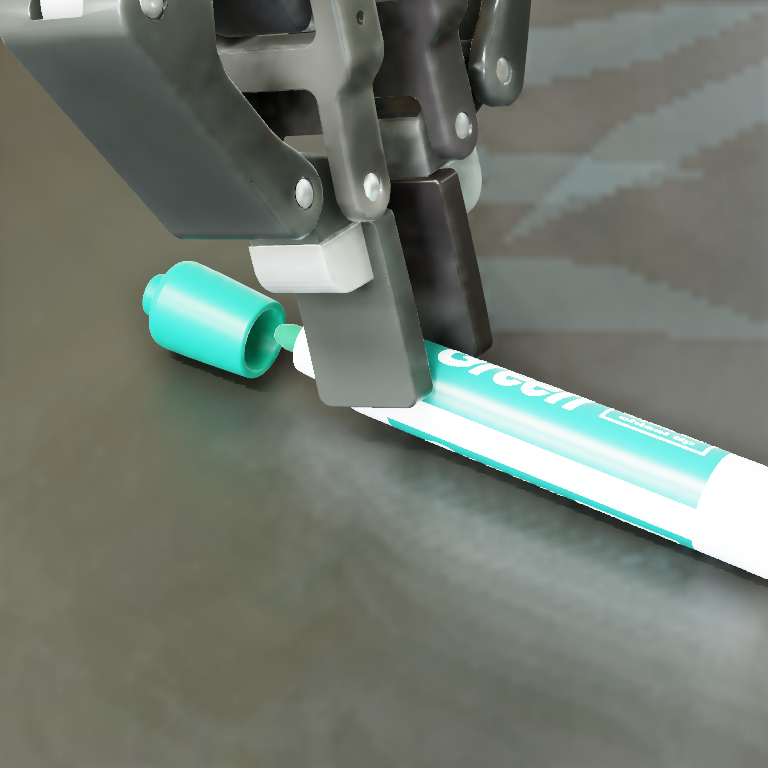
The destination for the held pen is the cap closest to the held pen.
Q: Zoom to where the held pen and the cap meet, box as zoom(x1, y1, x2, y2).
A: zoom(200, 250, 340, 390)
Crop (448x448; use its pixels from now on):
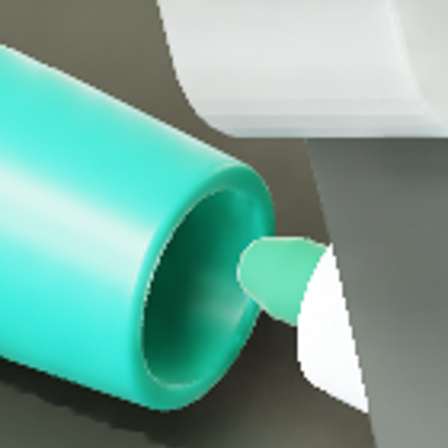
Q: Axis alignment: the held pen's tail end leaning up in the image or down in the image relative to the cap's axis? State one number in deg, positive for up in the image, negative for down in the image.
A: -0.7
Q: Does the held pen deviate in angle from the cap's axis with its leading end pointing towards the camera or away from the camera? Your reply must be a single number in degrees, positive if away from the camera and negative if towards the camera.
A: -0.5
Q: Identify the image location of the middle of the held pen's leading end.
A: (250, 262)
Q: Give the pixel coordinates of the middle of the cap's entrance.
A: (204, 287)
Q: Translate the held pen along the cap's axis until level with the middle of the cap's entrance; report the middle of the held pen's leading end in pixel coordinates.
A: (219, 251)
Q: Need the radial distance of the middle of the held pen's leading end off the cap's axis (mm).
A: 2.4 mm
